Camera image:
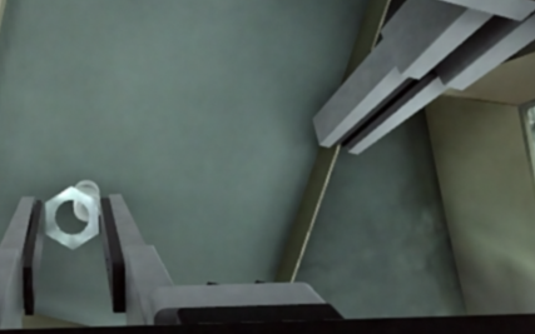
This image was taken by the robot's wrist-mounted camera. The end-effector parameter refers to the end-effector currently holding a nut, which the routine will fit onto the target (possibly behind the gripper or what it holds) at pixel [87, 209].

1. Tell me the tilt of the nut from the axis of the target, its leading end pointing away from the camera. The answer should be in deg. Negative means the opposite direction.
19.2

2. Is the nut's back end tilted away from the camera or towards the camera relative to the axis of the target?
towards

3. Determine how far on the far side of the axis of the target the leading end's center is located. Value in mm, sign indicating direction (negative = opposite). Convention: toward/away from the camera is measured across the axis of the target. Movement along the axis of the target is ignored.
-9.8

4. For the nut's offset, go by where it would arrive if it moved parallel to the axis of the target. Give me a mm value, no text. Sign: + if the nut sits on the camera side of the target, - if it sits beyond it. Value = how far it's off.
9.8
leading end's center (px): (72, 216)
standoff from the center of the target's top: 28.5 mm
